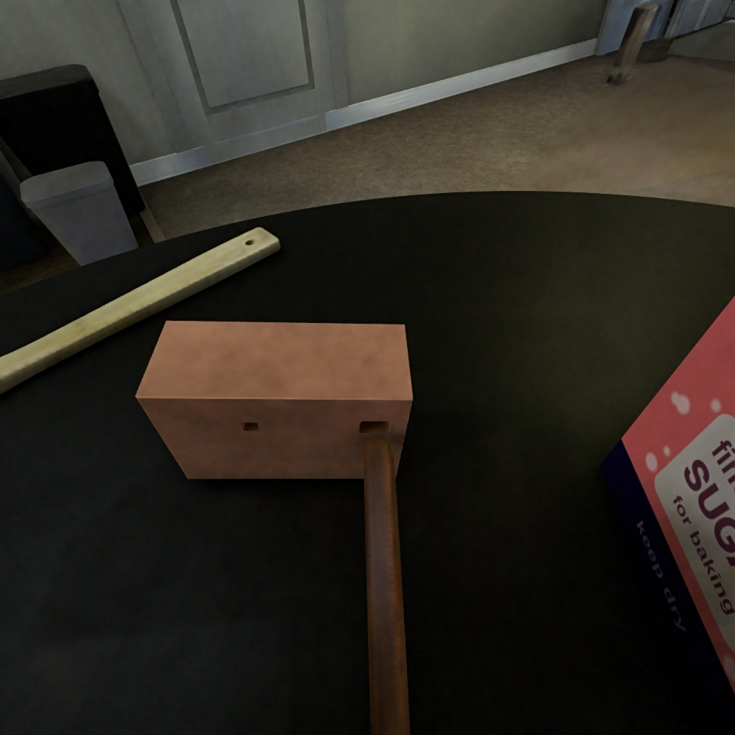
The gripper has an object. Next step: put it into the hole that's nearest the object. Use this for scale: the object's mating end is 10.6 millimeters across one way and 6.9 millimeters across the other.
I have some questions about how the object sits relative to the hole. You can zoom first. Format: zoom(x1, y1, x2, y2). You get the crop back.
zoom(280, 400, 450, 570)
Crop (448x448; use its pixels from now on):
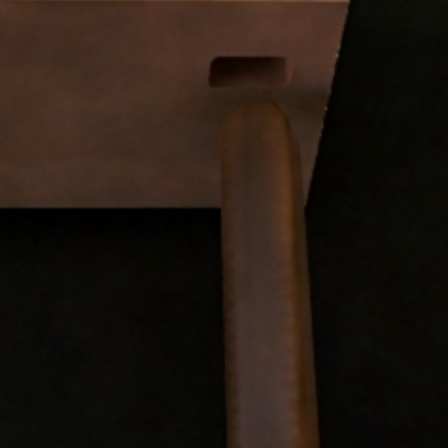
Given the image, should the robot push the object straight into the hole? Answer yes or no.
No. Tilt the object's tail end 5° nearer to the camera, pivoting on its leading end. Twist it 23° clockwise, as seen from its tail end. Shift the object 0.8 mm to the left and 3.7 mm nearer to the camera. Then guide it straight in.
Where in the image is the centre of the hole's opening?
(250, 72)
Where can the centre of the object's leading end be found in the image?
(258, 109)
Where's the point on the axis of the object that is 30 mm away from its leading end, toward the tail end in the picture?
(268, 330)
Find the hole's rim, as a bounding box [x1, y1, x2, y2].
[208, 56, 295, 87]
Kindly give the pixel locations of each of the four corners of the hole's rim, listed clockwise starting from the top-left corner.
(209, 56), (295, 56), (290, 87), (208, 87)
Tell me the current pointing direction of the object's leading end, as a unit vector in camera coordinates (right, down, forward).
[-0.03, -0.82, 0.57]
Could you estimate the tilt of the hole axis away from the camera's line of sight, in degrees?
58°
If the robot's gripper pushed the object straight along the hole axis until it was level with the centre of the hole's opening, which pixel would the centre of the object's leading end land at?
(257, 86)
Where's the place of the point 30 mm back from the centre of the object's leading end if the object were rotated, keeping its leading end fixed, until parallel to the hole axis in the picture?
(267, 323)
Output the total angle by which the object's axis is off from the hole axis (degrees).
5°
